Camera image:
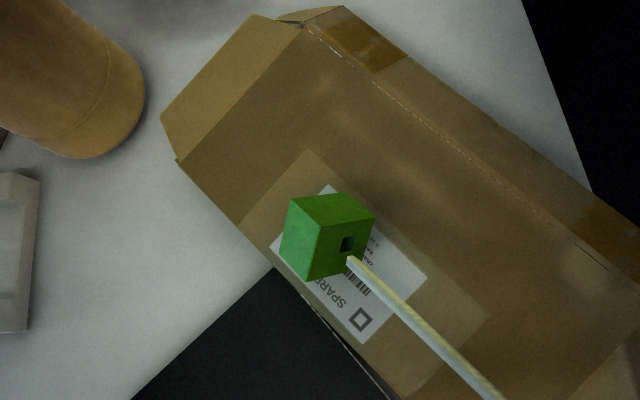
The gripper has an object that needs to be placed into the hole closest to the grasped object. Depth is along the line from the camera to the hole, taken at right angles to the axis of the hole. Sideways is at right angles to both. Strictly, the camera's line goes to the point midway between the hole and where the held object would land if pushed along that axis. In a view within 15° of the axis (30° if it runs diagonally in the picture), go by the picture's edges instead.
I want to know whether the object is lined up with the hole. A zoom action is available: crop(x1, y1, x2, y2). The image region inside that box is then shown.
crop(320, 210, 420, 310)
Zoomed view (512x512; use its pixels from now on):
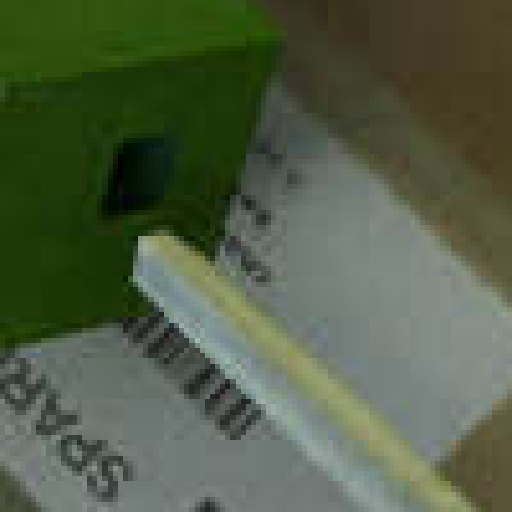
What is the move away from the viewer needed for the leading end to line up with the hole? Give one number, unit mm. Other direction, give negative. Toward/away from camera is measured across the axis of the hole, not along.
2
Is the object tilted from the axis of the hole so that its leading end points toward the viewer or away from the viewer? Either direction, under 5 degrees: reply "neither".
away
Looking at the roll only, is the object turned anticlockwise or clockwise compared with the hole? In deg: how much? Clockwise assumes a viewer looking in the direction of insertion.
Can't tell exactly from this view: probably between 10 degrees clockwise and 26 degrees anticlockwise. I'd look again from closer, or from another side.
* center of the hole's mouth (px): (141,174)
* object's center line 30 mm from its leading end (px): (359,455)
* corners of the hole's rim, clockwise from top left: (119,141), (186,128), (162,206), (96,220)
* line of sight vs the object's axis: 49 degrees
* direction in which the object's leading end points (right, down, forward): [-0.50, -0.43, 0.75]
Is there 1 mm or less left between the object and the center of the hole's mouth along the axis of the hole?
no
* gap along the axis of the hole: 8 mm
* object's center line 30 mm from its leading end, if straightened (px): (377,469)
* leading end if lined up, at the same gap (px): (196,224)
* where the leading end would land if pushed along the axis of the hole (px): (95,203)
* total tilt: 7 degrees
